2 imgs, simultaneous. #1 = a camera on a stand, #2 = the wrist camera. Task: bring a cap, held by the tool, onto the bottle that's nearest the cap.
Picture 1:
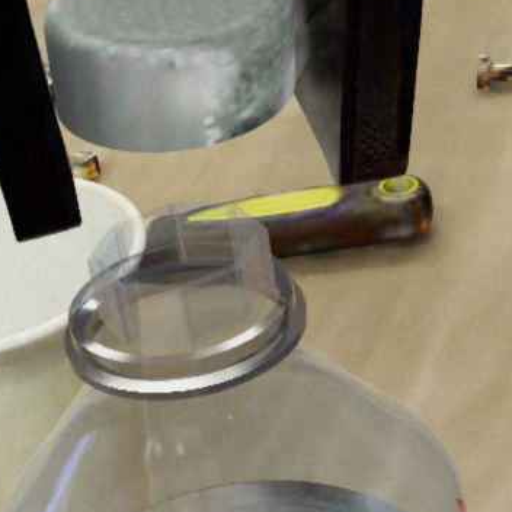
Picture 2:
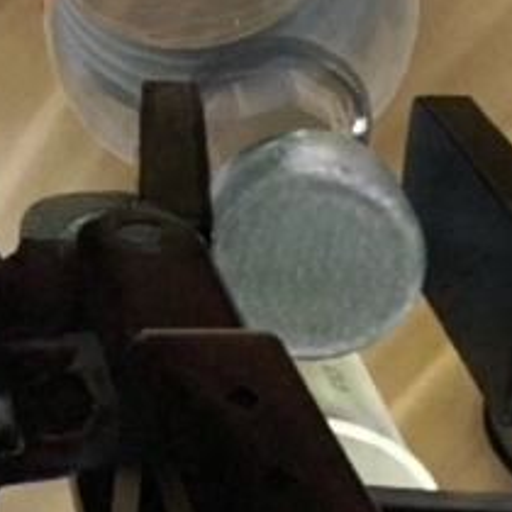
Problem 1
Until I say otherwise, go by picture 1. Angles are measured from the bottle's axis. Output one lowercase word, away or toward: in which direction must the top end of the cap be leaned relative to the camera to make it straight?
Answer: away
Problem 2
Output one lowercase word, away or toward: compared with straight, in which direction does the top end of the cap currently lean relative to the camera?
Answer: toward
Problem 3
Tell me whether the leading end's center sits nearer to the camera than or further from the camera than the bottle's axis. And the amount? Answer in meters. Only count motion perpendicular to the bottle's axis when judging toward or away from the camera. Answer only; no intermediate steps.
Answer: 0.0058 m nearer
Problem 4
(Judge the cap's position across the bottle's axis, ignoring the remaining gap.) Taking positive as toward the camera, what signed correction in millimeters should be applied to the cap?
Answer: -5.8 mm
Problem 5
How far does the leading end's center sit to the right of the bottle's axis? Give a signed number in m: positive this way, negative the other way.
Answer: 0.0030
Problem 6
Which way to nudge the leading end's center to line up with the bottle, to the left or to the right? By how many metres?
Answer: 0.0030 m left
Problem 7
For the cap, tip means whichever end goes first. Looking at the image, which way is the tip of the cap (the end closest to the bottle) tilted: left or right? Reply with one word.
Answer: left
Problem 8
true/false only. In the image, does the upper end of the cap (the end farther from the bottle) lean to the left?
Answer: false
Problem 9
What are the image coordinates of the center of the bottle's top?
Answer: (176, 245)
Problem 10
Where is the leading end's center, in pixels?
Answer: (174, 90)
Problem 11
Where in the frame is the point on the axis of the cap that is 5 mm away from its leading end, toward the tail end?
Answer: (169, 48)
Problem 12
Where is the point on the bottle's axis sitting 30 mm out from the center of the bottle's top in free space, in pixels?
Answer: (130, 5)
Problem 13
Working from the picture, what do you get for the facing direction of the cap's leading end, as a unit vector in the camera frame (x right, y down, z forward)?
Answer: [0.17, 0.78, 0.60]
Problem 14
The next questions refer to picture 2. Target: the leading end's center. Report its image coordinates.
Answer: (302, 224)
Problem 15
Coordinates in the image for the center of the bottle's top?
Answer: (282, 163)
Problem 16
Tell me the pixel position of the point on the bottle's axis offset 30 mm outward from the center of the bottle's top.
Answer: (330, 307)
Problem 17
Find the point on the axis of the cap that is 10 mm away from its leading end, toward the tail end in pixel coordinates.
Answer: (317, 271)
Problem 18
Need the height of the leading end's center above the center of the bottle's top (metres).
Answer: 0.0219
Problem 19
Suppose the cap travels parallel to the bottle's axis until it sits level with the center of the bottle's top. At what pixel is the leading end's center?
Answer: (270, 126)
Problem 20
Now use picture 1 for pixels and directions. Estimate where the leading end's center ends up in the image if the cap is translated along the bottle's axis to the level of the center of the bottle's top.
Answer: (205, 264)
